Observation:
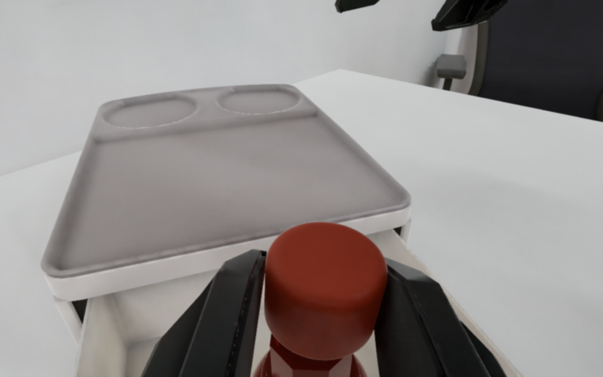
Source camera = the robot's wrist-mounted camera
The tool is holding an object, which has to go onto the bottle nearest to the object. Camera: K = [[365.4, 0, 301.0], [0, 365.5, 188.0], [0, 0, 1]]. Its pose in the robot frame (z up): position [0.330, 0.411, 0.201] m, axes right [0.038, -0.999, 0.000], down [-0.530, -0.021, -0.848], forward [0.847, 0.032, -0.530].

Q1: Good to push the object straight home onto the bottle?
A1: No. Tilt the object's rear end 4 degrees left, pivoting on its leading end. Move the object 2.0 mm left. Then guide it straight on.
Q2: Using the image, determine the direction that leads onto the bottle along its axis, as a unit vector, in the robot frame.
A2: [0.00, 0.00, -1.00]
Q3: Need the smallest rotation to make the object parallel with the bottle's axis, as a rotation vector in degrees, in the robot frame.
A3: [-4, 0, 0]
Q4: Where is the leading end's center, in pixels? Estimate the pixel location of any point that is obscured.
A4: (319, 309)
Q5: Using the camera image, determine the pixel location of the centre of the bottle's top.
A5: (311, 331)
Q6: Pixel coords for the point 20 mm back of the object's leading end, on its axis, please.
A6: (327, 255)
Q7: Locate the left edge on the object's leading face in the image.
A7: (264, 304)
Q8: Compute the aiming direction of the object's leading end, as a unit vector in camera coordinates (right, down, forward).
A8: [-0.07, 0.84, 0.54]
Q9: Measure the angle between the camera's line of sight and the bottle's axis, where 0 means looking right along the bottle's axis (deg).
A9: 37 degrees
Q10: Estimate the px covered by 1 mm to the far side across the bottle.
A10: 3.0
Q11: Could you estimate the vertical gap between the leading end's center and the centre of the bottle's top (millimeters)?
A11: 9.8 mm
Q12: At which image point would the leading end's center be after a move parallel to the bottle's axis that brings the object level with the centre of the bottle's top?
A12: (318, 332)
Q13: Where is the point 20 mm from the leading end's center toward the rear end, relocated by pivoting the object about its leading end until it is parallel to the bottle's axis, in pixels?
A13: (321, 255)
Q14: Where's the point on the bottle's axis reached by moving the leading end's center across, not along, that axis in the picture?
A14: (312, 308)
